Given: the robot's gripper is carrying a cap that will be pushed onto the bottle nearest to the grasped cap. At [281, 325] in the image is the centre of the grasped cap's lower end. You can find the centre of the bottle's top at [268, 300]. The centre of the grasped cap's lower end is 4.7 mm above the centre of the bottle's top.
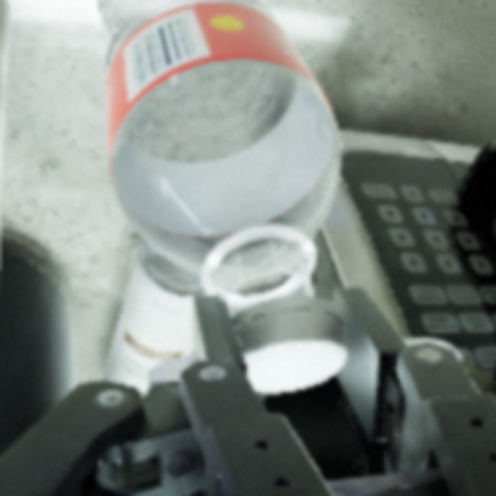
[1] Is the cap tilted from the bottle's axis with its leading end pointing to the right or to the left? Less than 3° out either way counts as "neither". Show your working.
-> Leading end at [281, 325]
10 mm back along its center line: [288, 364]
If it were straight, that would be at [292, 360]
The difference has a component of 4.3 px to the left
At about 4.39 px/mm, that's 4.3 / 4.39 = 1.0 mm
Its back end leans asin(1.0 / 10) = 6° that way, so its leading end points to the right
=> Right
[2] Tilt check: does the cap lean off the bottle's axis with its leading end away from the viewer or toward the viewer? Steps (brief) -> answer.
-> If it were straight, the cap would be seen about 56° from end-on
It's seen about 62° from end-on
Its back end leans 62 - 56 = 6° away from the viewer, so its leading end points toward the viewer
=> Toward
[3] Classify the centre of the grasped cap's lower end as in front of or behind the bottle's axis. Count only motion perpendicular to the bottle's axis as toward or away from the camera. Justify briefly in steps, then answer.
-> Leading end at [281, 325], bottle at [268, 300]
Gap along the axis ≈ 4.7 mm
Pushed straight on, it lands at [277, 310]
Its miss has a component of 11.4 px away from the viewer
Scale that way ≈ 2.47 px/mm
Offset = 11.4 / 2.47 = 4.6 mm
=> Behind
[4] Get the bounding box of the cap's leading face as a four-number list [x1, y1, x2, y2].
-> [223, 294, 340, 353]
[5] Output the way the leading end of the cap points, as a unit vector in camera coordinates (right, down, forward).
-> [-0.06, -0.83, 0.55]
